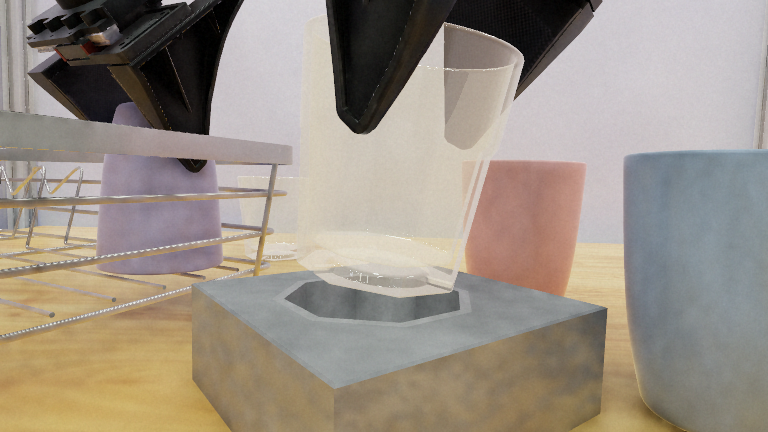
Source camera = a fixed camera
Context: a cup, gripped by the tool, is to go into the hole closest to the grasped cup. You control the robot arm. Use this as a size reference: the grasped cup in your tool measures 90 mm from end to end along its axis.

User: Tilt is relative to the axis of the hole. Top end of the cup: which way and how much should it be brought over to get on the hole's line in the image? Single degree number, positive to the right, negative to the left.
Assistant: -7°
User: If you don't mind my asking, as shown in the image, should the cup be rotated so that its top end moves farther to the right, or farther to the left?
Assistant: Its top end should move 7° farther to the left.
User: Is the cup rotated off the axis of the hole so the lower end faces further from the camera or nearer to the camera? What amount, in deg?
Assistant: 4° further
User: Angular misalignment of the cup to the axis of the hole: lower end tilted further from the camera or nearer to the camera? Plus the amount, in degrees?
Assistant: 4° further
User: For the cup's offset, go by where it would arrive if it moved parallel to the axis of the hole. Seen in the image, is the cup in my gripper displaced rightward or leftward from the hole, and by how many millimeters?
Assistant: Rightward, 0.6 mm
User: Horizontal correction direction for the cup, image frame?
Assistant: left
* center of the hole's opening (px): (375, 294)
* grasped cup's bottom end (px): (377, 269)
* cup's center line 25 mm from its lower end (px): (387, 210)
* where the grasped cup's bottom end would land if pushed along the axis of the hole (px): (376, 294)
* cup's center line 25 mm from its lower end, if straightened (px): (379, 209)
